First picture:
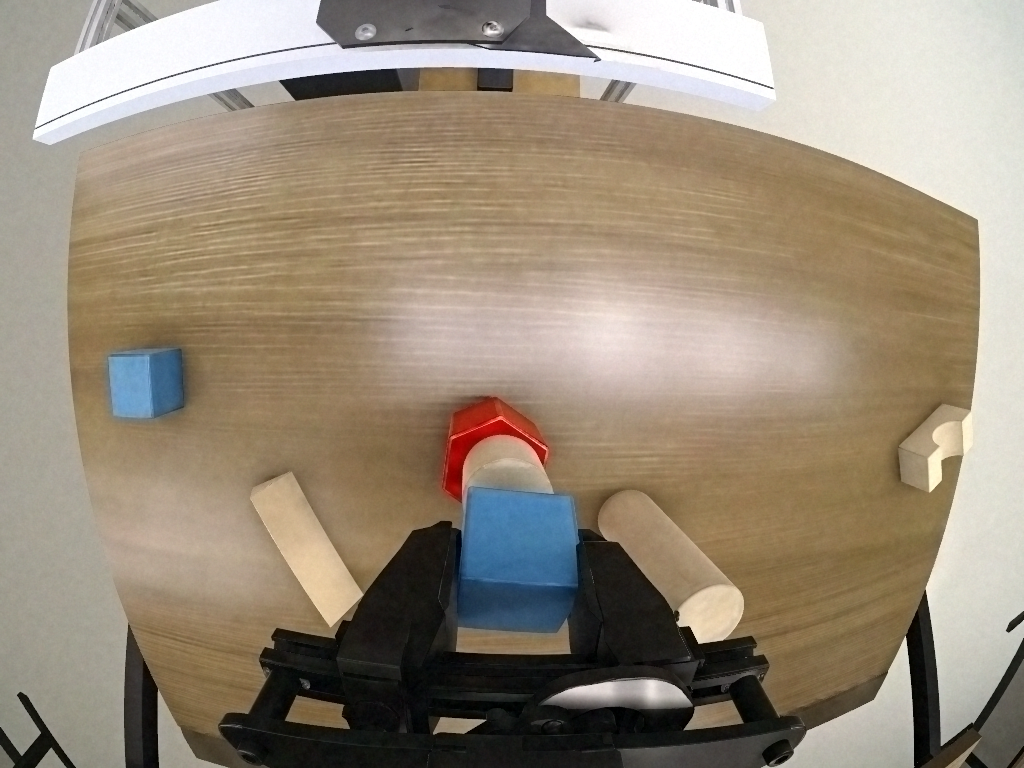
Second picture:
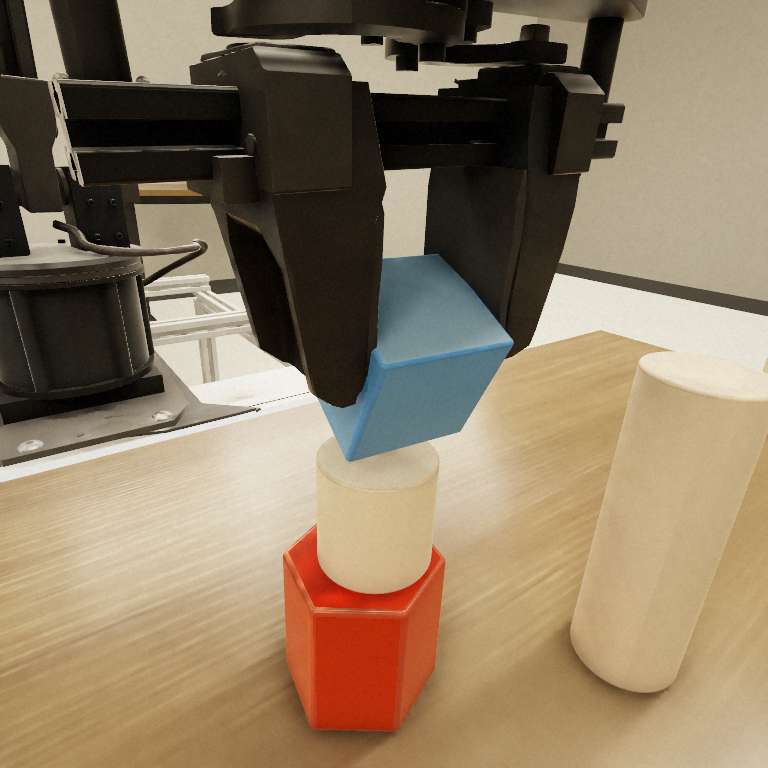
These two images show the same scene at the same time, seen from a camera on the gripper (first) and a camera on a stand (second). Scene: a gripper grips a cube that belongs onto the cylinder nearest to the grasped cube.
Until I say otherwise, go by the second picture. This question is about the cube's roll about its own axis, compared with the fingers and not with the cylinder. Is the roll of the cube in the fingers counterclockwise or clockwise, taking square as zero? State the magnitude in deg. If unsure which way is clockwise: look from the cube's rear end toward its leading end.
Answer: Clockwise, 7°
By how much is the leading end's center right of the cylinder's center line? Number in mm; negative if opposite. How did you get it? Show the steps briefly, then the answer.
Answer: Leading end at [380, 398], cylinder at [377, 454]
Gap along the axis ≈ 14.3 mm
Pushed straight on, it lands at [378, 453]
Its miss has a component of 0.6 px right
Scale that way ≈ 4.21 px/mm
Offset = 0.6 / 4.21 = 0.1 mm
So: 0.1
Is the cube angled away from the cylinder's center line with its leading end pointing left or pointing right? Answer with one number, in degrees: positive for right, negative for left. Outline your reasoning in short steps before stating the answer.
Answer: Leading end at [380, 398]
20 mm back along its center line: [404, 334]
If it were straight, that would be at [383, 312]
The difference has a component of 21.3 px right
At about 4.88 px/mm, that's 21.3 / 4.88 = 4.4 mm
Its rear end leans asin(4.4 / 20) = 13° that way, so its leading end points left
So: -13
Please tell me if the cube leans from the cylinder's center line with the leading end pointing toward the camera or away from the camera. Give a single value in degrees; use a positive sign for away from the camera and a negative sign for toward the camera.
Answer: 25
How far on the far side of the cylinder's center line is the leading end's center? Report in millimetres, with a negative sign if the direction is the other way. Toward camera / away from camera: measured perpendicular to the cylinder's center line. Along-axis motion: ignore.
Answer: 0.7
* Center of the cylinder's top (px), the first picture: [508, 502]
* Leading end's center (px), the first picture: [513, 520]
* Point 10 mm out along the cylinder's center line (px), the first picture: [510, 516]
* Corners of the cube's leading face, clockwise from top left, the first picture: [467, 483], [574, 494], [552, 551], [459, 542]
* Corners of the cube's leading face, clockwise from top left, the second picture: [299, 364], [406, 346], [462, 432], [346, 464]
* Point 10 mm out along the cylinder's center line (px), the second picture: [379, 416]
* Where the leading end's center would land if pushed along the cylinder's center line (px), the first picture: [509, 501]
